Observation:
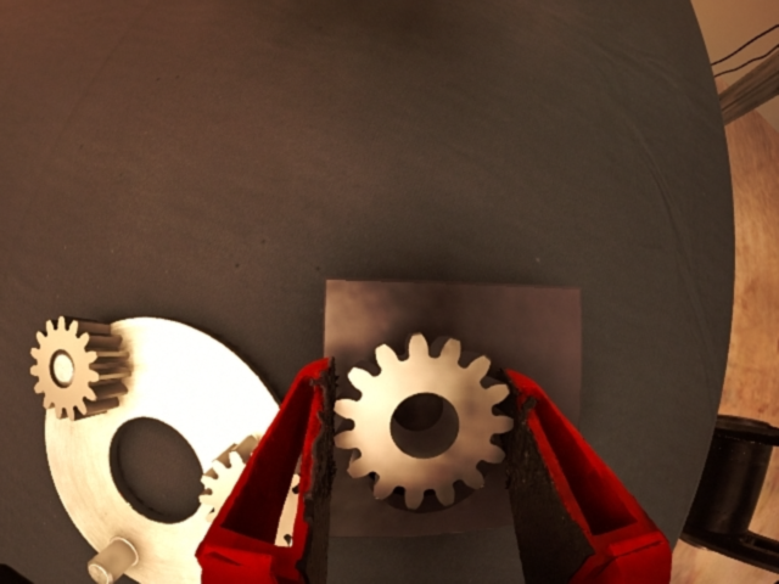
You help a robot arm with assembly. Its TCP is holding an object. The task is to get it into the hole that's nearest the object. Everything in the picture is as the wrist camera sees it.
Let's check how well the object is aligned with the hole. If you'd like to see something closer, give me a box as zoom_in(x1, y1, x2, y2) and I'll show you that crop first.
zoom_in(140, 214, 510, 584)
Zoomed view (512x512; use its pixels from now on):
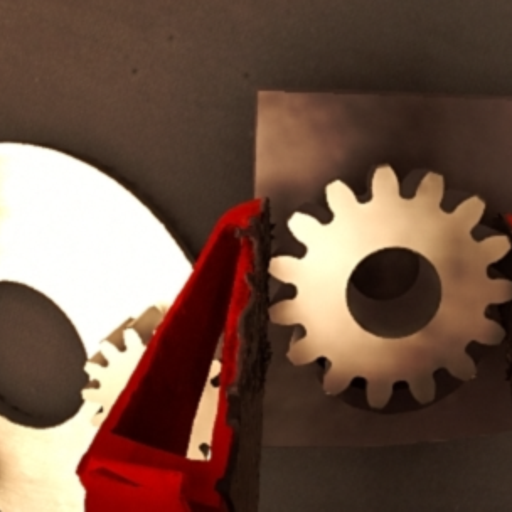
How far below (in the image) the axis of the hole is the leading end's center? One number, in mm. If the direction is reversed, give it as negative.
-18.1
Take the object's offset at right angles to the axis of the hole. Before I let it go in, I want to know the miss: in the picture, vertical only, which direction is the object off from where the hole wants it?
Up
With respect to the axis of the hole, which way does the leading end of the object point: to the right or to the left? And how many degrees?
6.3° right
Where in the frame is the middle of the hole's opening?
(399, 328)
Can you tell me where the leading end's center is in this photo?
(383, 265)
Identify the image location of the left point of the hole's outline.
(302, 331)
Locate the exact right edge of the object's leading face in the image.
(482, 262)
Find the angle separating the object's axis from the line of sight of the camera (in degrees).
11.2
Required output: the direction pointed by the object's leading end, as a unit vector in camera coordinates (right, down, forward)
[0.01, 0.11, 0.99]
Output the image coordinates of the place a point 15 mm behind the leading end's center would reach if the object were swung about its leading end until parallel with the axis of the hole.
(398, 278)
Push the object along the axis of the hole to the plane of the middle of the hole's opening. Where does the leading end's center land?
(373, 256)
